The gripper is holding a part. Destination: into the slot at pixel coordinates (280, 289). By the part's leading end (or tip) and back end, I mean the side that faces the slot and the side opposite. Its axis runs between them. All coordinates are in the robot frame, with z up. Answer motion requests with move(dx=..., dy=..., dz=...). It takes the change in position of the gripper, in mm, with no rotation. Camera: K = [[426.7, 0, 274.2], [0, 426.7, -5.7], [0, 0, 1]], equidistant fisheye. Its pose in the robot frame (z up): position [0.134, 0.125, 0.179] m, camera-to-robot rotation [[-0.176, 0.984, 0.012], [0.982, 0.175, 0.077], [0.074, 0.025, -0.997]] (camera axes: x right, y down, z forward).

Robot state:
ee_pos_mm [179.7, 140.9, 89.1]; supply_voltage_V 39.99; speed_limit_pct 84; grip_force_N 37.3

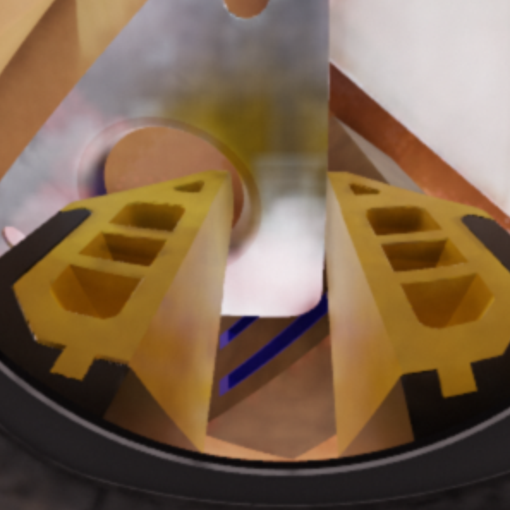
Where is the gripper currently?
[179.7, 140.9, 89.1]
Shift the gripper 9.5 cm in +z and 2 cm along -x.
move(dx=-20.0, dy=0.0, dz=95.0)
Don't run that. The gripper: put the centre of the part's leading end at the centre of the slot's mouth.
move(dx=12.2, dy=-3.7, dz=-21.5)
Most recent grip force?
37.3 N
